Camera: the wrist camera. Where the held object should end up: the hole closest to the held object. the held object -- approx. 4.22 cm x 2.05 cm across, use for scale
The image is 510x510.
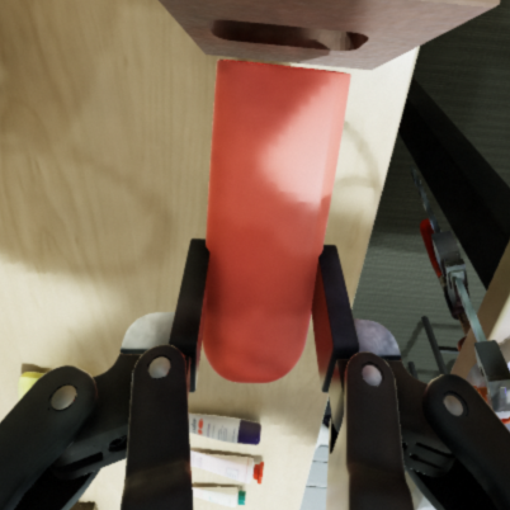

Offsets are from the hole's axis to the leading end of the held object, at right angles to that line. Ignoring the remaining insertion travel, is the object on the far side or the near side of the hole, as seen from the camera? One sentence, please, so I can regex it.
It is on the far side.
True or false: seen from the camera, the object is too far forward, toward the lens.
False
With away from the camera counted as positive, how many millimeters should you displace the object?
-5 mm
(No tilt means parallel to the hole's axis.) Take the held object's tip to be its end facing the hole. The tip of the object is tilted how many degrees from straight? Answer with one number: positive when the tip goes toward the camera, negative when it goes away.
+11.9°
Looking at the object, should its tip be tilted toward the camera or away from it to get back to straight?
away
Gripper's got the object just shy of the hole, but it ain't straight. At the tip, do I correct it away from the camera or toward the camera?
Away
